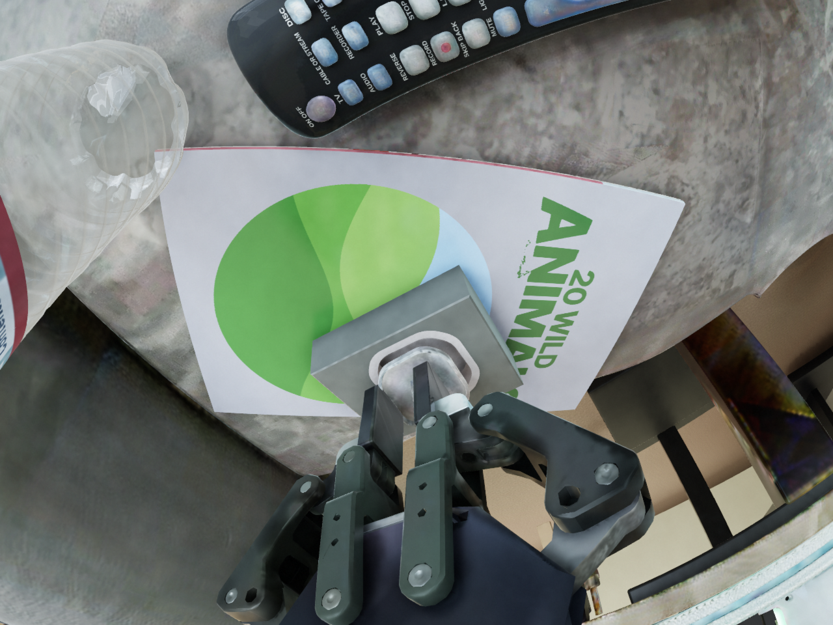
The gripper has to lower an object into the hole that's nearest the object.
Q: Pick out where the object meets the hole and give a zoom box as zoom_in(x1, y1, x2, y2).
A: zoom_in(330, 260, 550, 480)
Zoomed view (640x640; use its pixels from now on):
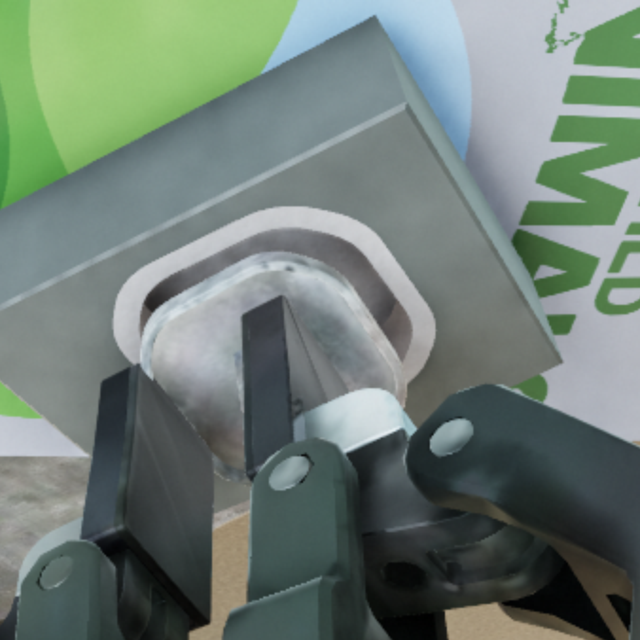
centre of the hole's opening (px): (279, 334)
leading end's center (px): (274, 370)
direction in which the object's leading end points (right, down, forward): [-0.08, -0.44, 0.89]
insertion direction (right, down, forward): [-0.13, -0.64, 0.75]
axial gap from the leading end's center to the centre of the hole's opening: 7.3 mm
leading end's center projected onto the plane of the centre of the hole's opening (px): (267, 334)
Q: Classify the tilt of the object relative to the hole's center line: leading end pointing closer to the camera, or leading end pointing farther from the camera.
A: farther
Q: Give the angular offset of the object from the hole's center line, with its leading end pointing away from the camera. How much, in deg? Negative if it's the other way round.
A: 14
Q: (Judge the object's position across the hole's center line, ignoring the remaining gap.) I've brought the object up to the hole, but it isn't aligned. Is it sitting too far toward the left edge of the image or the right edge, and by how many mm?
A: The left edge, 1.7 mm
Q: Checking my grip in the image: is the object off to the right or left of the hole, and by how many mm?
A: Left, 1.7 mm
